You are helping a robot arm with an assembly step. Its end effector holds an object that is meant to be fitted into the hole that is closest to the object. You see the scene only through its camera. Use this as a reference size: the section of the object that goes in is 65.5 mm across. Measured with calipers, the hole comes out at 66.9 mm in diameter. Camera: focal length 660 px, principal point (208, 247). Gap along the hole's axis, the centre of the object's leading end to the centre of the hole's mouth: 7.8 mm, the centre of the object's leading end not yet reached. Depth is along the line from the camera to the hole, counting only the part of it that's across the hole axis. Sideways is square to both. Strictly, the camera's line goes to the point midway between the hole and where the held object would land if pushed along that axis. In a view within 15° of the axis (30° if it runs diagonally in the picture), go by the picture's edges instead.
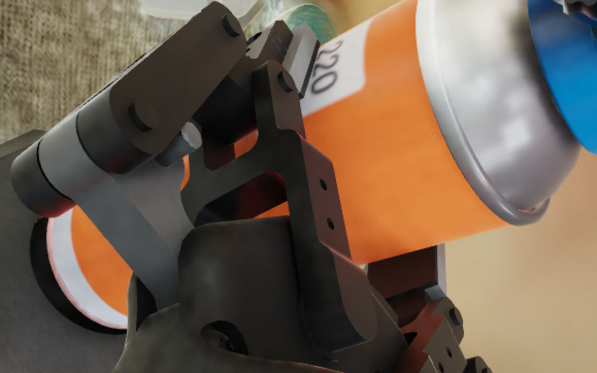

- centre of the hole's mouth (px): (108, 257)
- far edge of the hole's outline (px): (154, 214)
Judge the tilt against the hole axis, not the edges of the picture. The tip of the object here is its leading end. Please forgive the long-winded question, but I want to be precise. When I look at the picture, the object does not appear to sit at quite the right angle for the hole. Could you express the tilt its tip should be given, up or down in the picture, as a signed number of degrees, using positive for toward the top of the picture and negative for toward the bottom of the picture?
-13°
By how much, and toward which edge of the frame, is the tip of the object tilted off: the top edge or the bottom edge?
13° toward the top edge
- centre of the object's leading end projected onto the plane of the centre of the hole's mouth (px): (108, 257)
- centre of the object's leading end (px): (115, 250)
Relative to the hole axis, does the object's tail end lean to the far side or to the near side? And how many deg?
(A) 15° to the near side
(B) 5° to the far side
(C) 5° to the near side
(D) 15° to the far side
B
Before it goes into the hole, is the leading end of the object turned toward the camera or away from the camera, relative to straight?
toward
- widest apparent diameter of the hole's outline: 159 px
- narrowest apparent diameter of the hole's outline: 135 px
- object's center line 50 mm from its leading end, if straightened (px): (171, 198)
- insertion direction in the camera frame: [-0.51, 0.38, 0.78]
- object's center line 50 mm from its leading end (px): (197, 217)
